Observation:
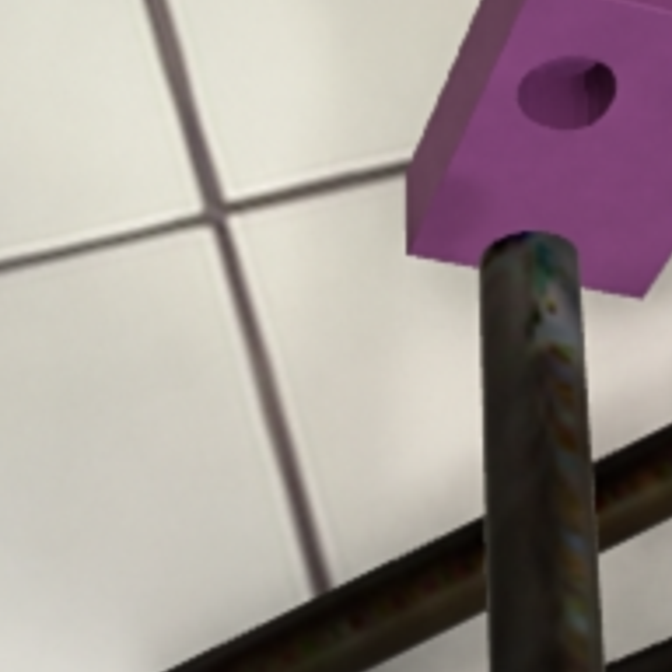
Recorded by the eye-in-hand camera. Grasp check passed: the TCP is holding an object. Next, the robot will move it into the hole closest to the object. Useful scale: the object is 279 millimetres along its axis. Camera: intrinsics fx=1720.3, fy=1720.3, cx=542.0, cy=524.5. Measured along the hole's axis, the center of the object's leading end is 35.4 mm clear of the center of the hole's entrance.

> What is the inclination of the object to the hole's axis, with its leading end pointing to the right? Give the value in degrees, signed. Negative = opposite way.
+1

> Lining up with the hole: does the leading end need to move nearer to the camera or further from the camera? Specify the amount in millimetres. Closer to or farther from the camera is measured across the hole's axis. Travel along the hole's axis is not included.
nearer, 4.5 mm

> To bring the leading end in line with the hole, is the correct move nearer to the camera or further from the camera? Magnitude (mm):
nearer, 4.5 mm

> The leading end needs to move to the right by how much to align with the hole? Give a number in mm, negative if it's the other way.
+9.0

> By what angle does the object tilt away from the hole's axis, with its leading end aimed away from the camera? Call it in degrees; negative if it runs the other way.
+3

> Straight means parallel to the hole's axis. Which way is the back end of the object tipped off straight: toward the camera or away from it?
The back end is tipped toward the camera.
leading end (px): [530, 265]
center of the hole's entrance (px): [568, 93]
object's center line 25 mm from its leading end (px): [535, 377]
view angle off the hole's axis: 46°
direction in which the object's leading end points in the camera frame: [-0.04, -0.84, 0.55]
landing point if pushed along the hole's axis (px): [521, 114]
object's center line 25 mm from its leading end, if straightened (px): [537, 382]
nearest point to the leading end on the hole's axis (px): [580, 245]
